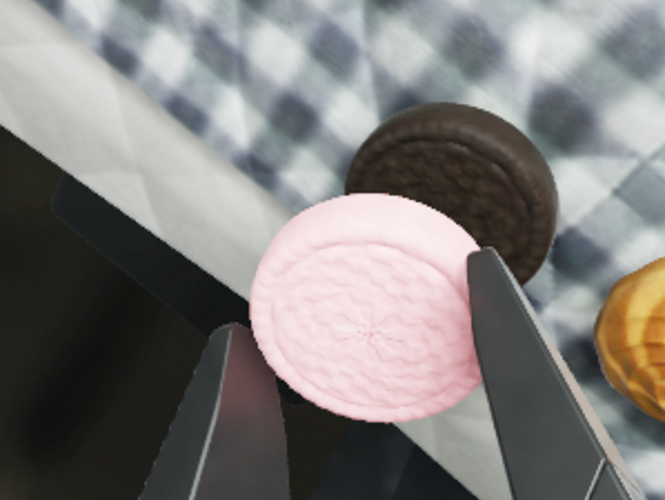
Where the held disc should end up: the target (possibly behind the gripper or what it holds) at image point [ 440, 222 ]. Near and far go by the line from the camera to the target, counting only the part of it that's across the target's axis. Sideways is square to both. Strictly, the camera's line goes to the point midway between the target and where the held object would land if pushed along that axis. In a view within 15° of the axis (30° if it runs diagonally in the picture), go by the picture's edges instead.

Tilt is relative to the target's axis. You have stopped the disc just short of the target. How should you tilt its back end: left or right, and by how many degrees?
Left, 9°
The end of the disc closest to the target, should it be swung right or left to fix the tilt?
It should be swung right.
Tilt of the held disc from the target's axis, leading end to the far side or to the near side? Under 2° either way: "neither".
far side
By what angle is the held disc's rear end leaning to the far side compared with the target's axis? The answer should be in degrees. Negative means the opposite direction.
-7
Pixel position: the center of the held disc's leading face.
[379, 295]
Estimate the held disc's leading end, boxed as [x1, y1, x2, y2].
[264, 190, 500, 386]
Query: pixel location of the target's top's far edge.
[399, 291]
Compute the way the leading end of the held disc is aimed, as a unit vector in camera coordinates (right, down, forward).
[0.18, -0.49, 0.85]
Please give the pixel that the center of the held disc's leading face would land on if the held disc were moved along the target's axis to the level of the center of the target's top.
[425, 218]
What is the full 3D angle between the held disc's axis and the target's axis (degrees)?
12°
